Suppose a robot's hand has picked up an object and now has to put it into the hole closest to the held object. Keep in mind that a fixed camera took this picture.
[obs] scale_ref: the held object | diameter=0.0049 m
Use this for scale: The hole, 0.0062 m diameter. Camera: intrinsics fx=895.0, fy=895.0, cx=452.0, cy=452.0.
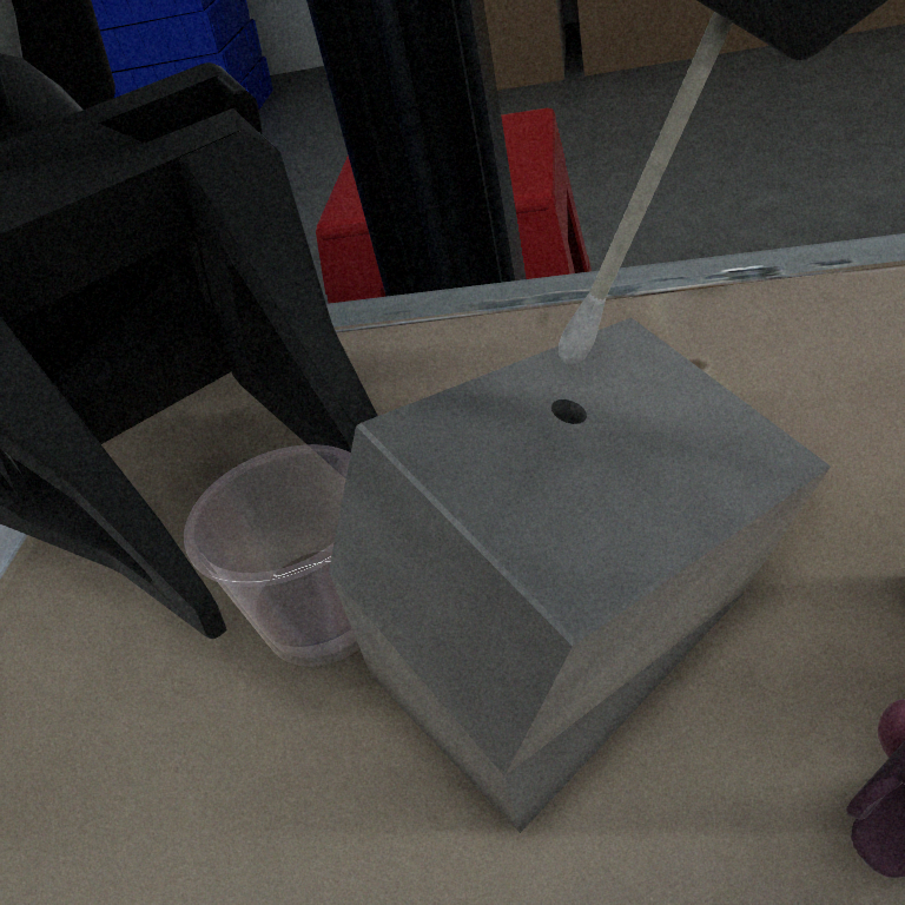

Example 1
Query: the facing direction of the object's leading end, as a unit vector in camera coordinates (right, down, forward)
[-0.23, 0.64, 0.73]

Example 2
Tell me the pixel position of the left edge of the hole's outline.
[551, 404]

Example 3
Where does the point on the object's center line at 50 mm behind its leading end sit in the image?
[707, 52]

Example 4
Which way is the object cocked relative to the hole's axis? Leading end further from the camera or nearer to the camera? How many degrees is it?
Further, 5°

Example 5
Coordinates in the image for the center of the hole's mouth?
[568, 411]

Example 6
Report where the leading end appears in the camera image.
[566, 363]

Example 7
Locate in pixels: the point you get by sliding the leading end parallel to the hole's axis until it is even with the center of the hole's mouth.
[546, 418]

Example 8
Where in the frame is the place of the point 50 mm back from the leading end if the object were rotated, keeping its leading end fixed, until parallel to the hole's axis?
[690, 33]

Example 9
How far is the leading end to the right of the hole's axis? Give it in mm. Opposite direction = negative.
-3

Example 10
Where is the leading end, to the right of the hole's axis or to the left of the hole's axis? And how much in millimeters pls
Left, 3 mm

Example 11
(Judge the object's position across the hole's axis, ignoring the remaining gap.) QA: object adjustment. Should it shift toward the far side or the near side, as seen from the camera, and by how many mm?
Far side, 4 mm

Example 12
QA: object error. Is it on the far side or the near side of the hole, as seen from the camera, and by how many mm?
Near side, 4 mm

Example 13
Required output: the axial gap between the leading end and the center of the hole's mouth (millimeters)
12 mm

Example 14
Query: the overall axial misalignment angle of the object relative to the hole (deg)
6°
